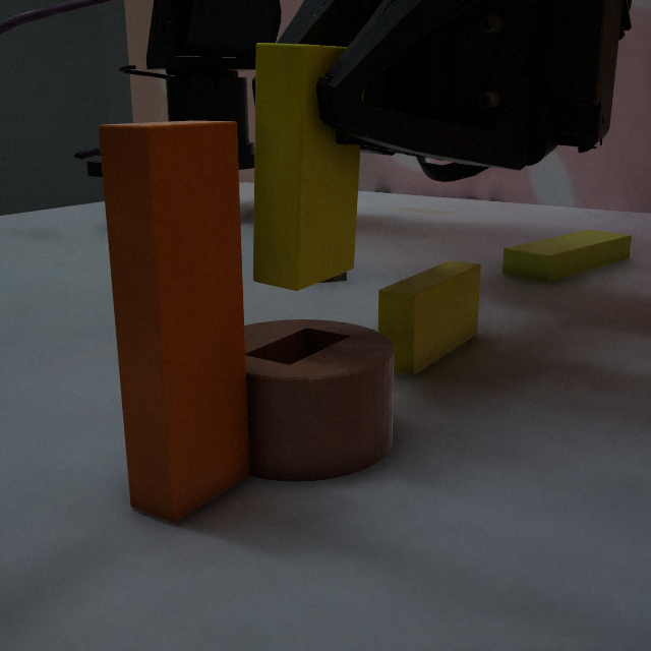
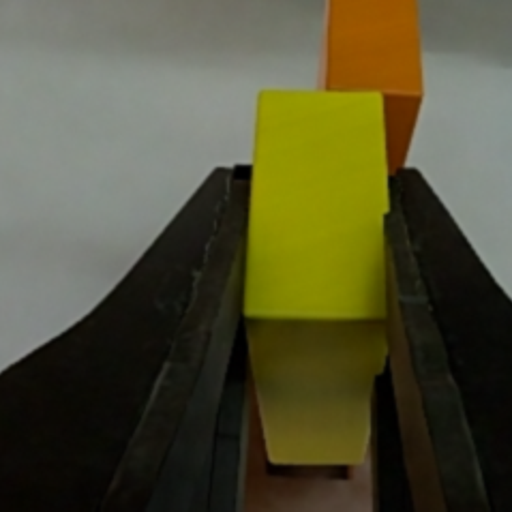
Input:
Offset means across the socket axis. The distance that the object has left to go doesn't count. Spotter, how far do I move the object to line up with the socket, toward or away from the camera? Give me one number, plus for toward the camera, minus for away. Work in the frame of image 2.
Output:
-2.6 mm
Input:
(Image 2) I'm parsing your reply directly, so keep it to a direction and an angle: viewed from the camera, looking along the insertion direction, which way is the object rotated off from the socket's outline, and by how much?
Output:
counterclockwise 2°
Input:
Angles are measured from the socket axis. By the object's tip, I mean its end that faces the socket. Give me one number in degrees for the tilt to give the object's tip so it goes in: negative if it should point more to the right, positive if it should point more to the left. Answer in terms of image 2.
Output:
+4°
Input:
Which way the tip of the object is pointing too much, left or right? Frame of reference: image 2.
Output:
It points too much to the right.
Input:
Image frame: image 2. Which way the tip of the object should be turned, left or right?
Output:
It should be turned to the left.
